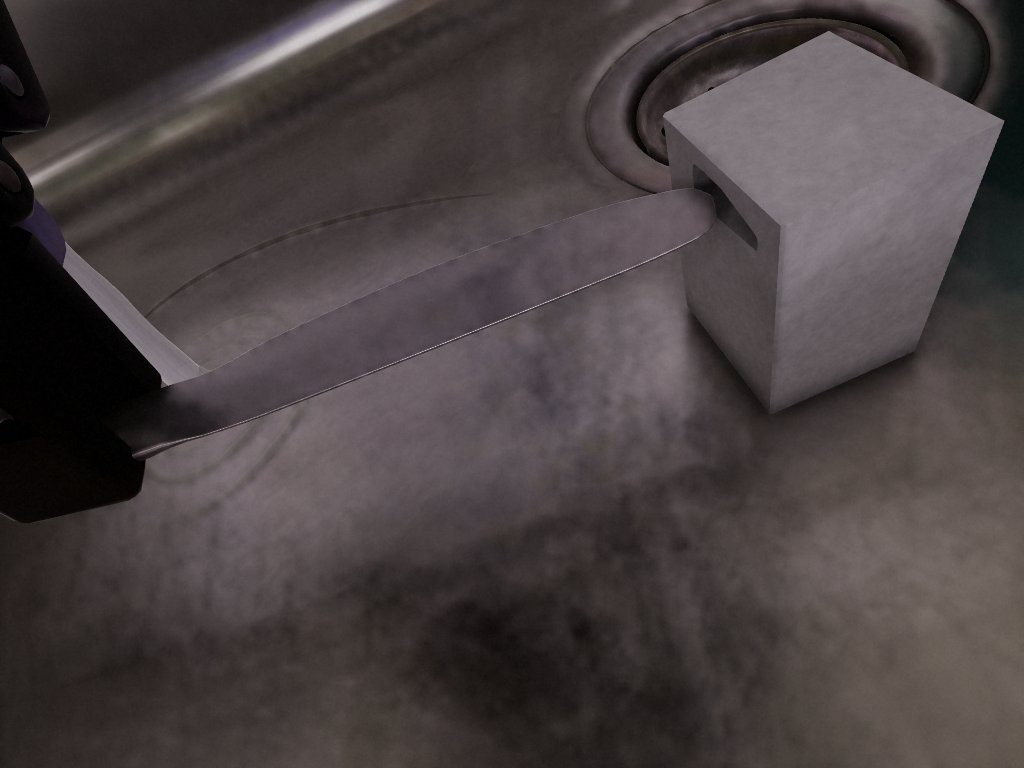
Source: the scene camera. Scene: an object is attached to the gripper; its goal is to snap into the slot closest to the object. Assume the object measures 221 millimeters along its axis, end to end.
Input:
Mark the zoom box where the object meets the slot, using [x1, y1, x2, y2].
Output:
[430, 80, 800, 450]
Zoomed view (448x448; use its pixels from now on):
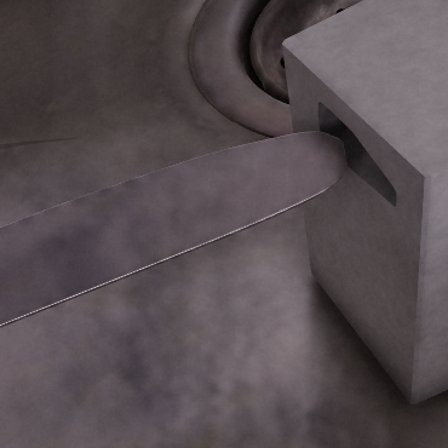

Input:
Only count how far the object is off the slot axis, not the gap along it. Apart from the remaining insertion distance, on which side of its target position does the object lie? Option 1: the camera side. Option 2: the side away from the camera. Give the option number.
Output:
2

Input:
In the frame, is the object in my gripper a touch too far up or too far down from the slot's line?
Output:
up
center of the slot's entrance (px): (354, 154)
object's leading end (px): (344, 145)
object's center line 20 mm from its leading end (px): (202, 201)
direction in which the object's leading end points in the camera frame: [0.93, -0.35, -0.10]
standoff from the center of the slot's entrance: 0.4 mm
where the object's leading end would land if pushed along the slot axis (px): (347, 144)
